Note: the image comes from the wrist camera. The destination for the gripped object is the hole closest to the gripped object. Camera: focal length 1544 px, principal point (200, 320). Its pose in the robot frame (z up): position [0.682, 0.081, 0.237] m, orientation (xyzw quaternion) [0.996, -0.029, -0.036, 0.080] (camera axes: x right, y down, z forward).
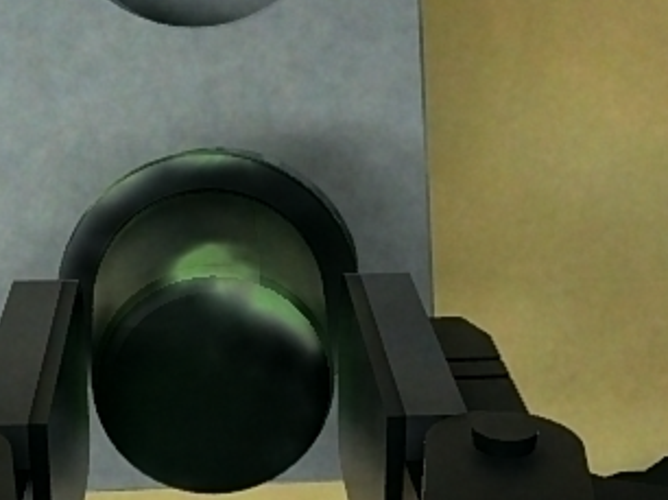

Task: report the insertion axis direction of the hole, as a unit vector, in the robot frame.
[0.00, 0.00, -1.00]
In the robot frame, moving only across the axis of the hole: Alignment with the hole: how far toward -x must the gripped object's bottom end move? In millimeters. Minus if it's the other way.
0
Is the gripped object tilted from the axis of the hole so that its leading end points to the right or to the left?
Left
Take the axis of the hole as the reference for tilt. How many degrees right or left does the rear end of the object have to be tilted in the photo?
5° left.
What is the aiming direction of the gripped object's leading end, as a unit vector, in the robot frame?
[-0.07, 0.17, -0.98]
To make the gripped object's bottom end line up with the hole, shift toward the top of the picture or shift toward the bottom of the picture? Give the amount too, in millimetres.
2 mm down
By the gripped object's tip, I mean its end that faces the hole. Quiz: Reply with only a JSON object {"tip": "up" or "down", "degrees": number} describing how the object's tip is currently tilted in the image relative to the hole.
{"tip": "up", "degrees": 10}
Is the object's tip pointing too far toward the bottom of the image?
No
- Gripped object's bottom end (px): (208, 297)
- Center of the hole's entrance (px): (219, 290)
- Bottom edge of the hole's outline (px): (218, 429)
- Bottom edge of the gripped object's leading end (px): (207, 436)
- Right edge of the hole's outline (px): (362, 291)
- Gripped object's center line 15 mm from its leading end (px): (210, 342)
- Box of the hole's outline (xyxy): [77, 147, 362, 429]
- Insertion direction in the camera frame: [0.07, -0.16, 0.98]
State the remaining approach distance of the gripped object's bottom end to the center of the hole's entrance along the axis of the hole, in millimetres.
Can't tell exactly from nearly end-on: about 13 to 34 mm. A side view would settle it.
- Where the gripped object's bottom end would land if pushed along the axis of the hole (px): (219, 271)
